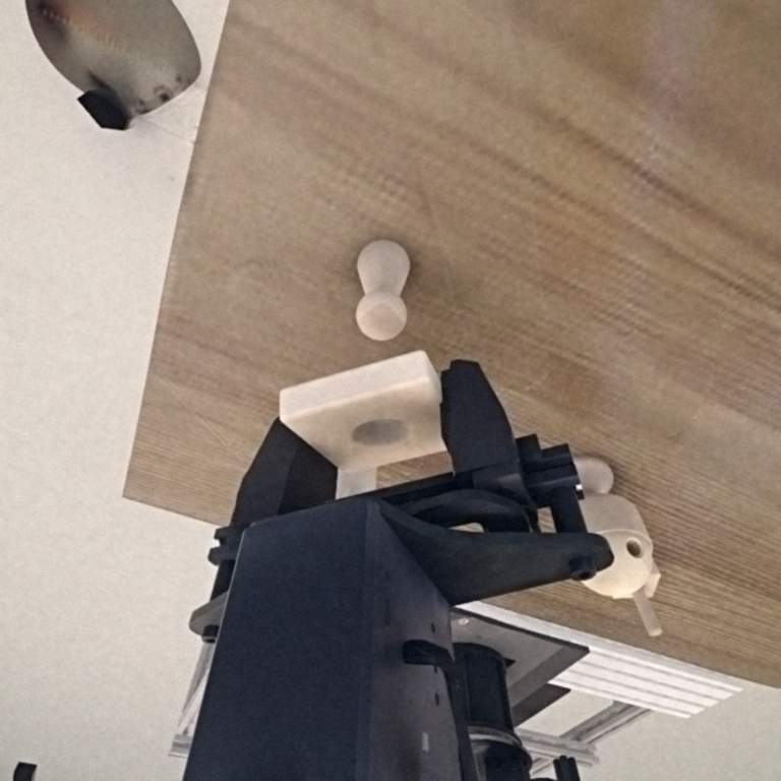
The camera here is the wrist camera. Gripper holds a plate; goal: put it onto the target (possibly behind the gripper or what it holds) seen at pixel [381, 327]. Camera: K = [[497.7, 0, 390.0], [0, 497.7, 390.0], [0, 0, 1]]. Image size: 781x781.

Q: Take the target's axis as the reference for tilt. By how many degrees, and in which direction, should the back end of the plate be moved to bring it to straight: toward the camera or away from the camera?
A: 22°, toward the camera
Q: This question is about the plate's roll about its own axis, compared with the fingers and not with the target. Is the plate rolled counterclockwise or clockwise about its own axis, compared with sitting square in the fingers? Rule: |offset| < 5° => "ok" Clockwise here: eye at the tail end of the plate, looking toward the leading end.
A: ok
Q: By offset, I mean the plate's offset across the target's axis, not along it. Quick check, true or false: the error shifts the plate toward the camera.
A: False
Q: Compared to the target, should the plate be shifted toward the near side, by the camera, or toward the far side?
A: Toward the near side, 3.4 mm.
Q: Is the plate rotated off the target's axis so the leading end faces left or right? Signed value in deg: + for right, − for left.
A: -7
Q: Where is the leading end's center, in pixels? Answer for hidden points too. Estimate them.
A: [377, 405]
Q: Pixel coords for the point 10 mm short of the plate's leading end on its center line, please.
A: [380, 433]
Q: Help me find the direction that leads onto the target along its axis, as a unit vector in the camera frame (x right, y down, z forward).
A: [0.00, -0.58, 0.81]
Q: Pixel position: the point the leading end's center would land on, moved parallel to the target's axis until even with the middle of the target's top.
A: [380, 334]
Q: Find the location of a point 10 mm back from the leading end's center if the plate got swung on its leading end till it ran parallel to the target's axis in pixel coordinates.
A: [376, 425]
